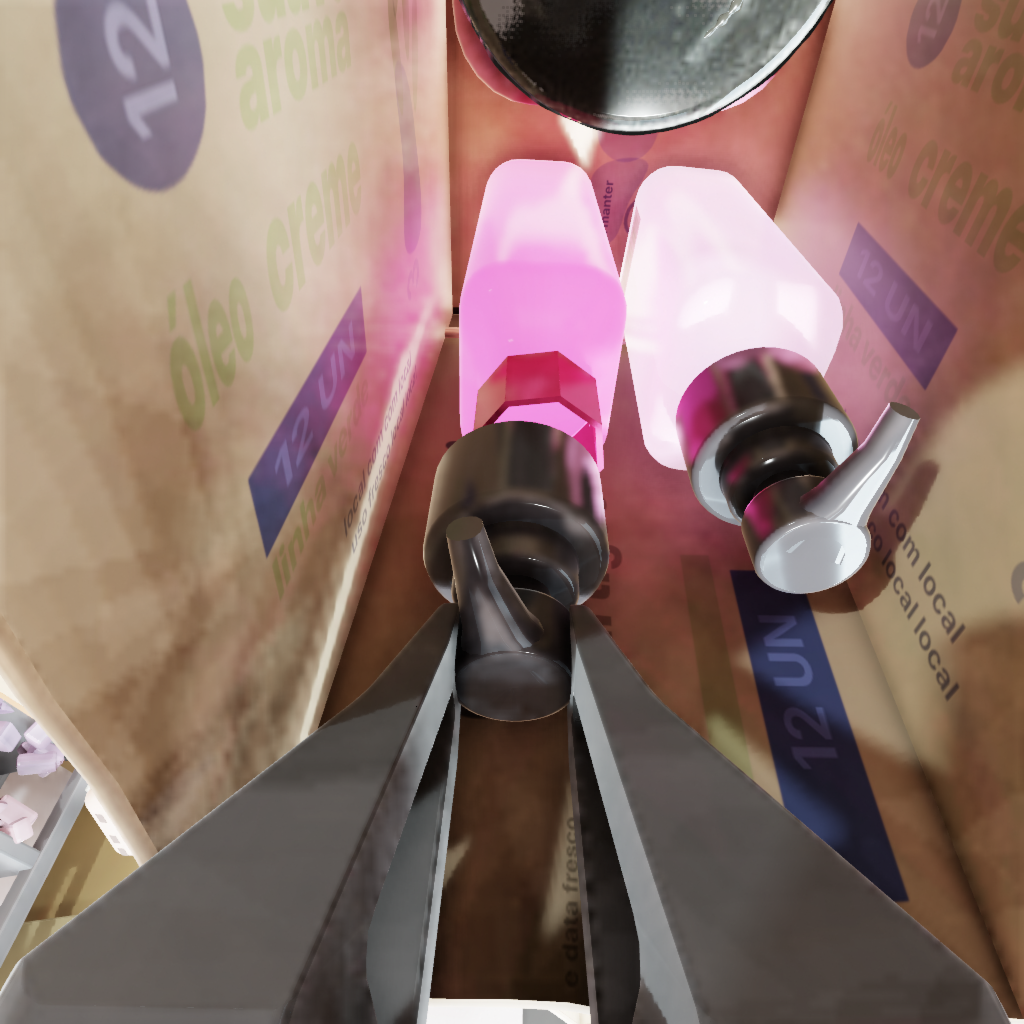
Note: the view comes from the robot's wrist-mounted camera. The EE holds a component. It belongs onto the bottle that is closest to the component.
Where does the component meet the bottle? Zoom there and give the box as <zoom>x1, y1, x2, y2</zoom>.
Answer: <zoom>320, 310, 720, 710</zoom>
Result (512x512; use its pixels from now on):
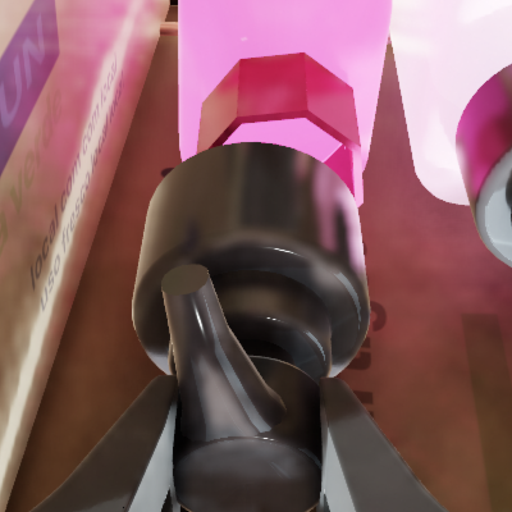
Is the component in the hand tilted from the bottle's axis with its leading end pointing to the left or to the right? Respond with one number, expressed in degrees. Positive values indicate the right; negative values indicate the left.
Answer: 0
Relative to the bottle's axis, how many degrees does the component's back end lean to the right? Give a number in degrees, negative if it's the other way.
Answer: 0
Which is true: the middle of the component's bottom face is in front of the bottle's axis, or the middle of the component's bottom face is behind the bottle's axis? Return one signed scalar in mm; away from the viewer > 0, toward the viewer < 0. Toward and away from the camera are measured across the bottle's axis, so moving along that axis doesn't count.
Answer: +3.5
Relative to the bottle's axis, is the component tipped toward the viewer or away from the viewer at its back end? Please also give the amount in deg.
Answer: 0°
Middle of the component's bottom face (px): (252, 230)
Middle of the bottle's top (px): (280, 183)
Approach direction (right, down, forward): [0.02, -0.66, 0.75]
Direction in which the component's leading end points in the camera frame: [0.02, -0.66, 0.75]
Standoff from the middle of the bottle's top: 8.6 mm
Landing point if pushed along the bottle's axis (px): (253, 199)
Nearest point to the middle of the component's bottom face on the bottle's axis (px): (280, 214)
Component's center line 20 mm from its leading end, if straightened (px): (250, 316)
